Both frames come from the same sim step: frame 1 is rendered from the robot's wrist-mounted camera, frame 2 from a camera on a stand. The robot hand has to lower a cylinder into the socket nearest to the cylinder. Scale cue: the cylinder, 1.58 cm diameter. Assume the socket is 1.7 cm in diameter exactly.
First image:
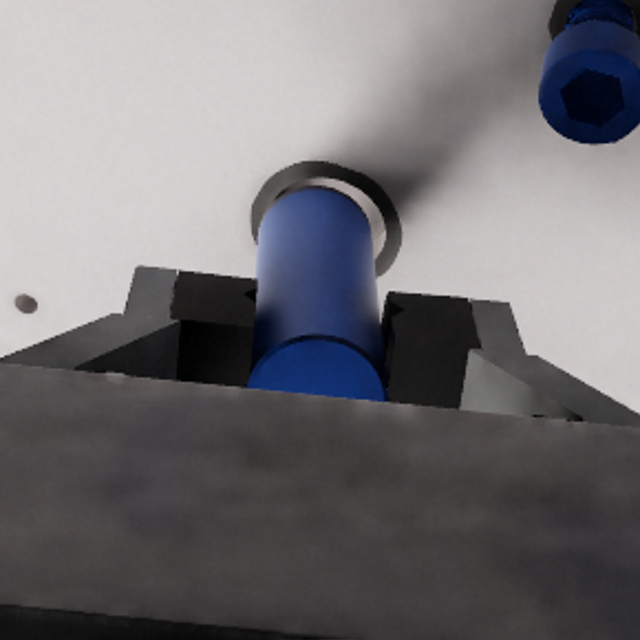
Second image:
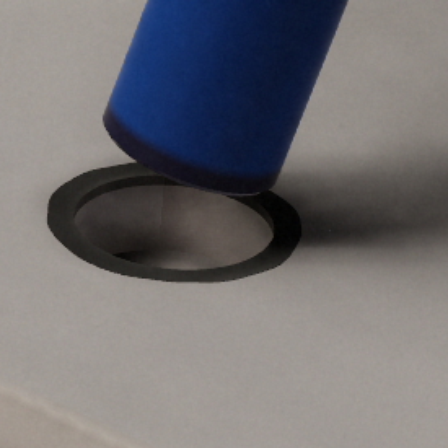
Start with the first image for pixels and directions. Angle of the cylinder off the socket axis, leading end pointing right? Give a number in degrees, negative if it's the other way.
-7
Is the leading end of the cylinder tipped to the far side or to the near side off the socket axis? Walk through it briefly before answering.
Leading end at (314, 237)
30 mm back along its center line: (315, 328)
If it were straight, that would be at (271, 370)
The difference has a component of 47.4 px to the near side
At about 6.31 px/mm, that's 47.4 / 6.31 = 7.5 mm
Its tail end leans asin(7.5 / 30) = 14° that way, so its leading end points to the far side
Answer: far side
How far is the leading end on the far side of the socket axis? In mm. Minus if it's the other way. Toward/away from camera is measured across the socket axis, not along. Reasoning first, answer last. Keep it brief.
The first image: leading end at (314, 237), socket at (325, 229)
The second image: leading end at (188, 152), socket at (174, 222)
Let g be the gap along the axis, d the offset away from the first image's camera, and s the offset to the right in the first image
s ≈ -1.1 mm
In the first image it looks 1.6 mm out along the axis: 0.57 g + 0.82 d = 1.6
In the second image it looks 6.0 mm out along the axis: 0.89 g - 0.32 d - 0.34 s = 6.0
Solving: g = 5.6 mm, d = -2.0 mm
Answer: -2.0
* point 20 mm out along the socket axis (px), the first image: (299, 311)
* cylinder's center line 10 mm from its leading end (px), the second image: (228, 49)
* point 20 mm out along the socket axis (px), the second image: (192, 10)
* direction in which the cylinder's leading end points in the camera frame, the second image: [-0.35, 0.84, 0.41]
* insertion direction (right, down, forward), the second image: [-0.09, 0.85, 0.51]
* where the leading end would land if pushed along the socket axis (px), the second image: (183, 210)
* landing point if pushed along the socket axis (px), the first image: (321, 215)
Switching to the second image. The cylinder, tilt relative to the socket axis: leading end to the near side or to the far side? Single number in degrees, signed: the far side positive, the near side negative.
-5
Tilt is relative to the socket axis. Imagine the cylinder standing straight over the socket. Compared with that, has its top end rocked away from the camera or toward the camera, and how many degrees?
Away from the camera, 5 degrees.
